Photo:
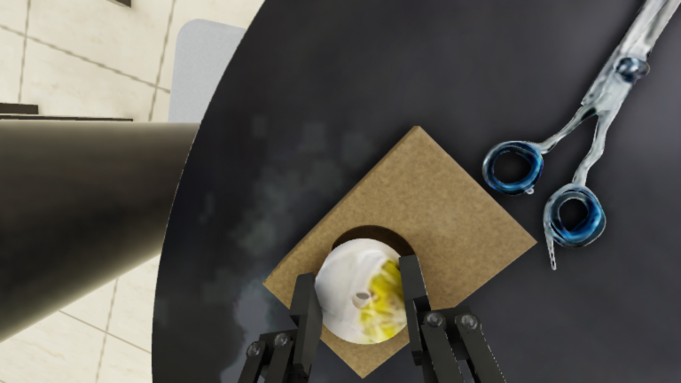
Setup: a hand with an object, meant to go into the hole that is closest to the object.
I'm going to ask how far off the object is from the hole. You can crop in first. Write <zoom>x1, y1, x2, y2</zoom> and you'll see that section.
<zoom>270, 170, 480, 380</zoom>
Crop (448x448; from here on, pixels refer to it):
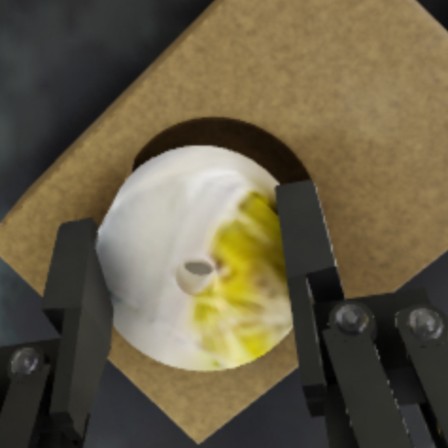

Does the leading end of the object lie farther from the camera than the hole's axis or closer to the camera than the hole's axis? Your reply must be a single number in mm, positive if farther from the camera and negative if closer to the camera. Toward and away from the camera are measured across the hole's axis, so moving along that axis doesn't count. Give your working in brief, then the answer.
Leading end at (204, 234), hole at (218, 210)
Gap along the axis ≈ 1.1 mm
Pushed straight in, it lands at (205, 232)
Its miss has a component of 24.3 px farther from the camera
Scale that way ≈ 4.27 px/mm
Offset = 24.3 / 4.27 = 5.7 mm
Answer: 5.7

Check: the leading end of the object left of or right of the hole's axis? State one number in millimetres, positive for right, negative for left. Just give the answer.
-2.0

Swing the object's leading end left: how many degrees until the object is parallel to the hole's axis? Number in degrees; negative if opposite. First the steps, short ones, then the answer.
Leading end at (204, 234)
10 mm back along its center line: (200, 257)
If it were straight, that would be at (200, 258)
The difference has a component of 0.2 px left
At about 5.01 px/mm, that's 0.2 / 5.01 = 0.0 mm
Its rear end leans asin(0.0 / 10) = 0° that way
Answer: 0
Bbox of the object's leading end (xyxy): [112, 144, 300, 320]
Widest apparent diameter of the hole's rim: 198 px
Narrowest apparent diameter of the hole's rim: 178 px
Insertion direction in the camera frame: [0.16, -0.20, 0.97]
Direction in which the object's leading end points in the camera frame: [0.16, -0.18, 0.97]
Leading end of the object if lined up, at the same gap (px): (217, 212)
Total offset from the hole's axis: 6.0 mm
